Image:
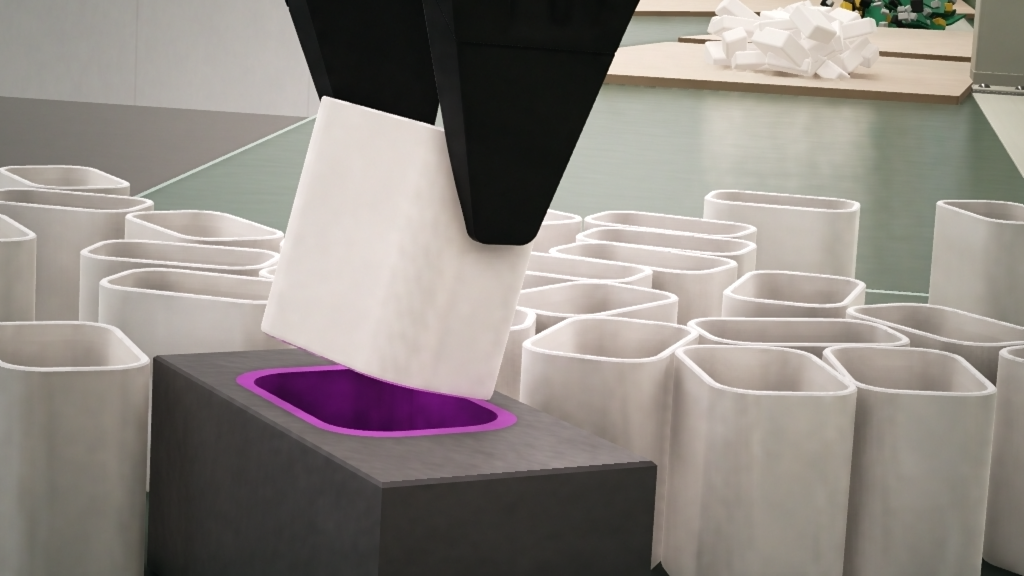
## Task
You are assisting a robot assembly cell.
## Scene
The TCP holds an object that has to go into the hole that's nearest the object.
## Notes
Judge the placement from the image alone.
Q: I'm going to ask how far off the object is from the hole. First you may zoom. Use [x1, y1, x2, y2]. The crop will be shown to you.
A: [140, 70, 580, 510]
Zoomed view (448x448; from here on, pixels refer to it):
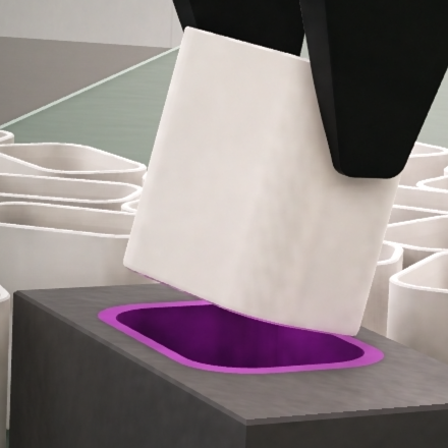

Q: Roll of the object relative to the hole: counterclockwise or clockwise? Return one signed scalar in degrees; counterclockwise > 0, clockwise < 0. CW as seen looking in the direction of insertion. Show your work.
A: Across its bottom, its midline runs from [174, 289] to [298, 311]
Matched to the hole, that would run from [165, 285] to [307, 315]
So it's rolled about 12° counterclockwise
Final answer: 12

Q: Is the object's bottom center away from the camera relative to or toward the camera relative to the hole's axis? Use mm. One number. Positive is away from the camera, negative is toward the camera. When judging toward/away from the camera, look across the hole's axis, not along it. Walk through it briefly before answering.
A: Bottom at [238, 301], hole at [237, 334]
Gap along the axis ≈ 5.7 mm
Pushed straight in, it lands at [236, 334]
Its miss has a component of 0.2 px toward the camera
Scale that way ≈ 1.3 px/mm
Offset = 0.2 / 1.3 = 0.2 mm
Final answer: -0.2

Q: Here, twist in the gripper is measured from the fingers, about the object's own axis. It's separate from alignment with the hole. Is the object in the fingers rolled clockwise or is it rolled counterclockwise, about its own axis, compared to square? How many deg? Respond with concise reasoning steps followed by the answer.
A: Across its bottom, its midline runs from [174, 289] to [298, 311]
Square in the fingers, that would run from [165, 285] to [308, 316]
So it's rolled about 13° counterclockwise
Final answer: Counterclockwise, 13 degrees

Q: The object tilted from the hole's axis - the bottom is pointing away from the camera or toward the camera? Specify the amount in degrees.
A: Toward, 6 degrees

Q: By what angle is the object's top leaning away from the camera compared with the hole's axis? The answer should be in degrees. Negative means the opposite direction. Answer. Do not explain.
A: 6

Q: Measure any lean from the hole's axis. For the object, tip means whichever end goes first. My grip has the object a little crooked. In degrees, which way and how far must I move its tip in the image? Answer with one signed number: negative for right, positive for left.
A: -12°

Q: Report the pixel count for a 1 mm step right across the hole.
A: 6.0

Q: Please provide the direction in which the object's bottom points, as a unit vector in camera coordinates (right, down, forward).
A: [-0.26, 0.96, 0.06]
